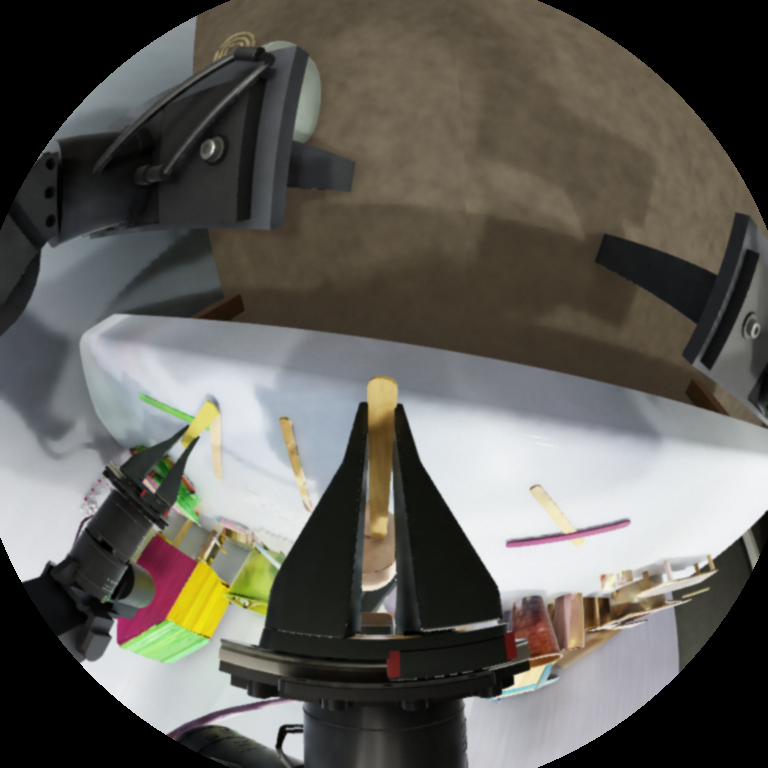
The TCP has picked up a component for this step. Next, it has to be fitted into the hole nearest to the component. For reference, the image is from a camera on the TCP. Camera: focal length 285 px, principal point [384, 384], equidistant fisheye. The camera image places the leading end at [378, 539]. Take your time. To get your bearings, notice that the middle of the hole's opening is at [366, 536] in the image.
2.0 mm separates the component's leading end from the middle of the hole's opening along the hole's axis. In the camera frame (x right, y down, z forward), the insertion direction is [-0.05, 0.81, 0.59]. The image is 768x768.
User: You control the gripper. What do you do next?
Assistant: Twist the component 5 deg clockwise, as seen from its back end. Shift the component 8.6 mm to the left and 2.4 mm away from the viewer. Then slide it straight in.
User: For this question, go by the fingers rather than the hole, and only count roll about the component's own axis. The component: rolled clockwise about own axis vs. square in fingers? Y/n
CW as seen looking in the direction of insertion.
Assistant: Yes
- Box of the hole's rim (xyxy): [357, 533, 374, 540]
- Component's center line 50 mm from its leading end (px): [379, 506]
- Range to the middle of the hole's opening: 21.5 cm
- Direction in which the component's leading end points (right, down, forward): [-0.03, 0.81, 0.59]
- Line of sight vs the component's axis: 23 deg
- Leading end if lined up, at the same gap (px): [366, 535]
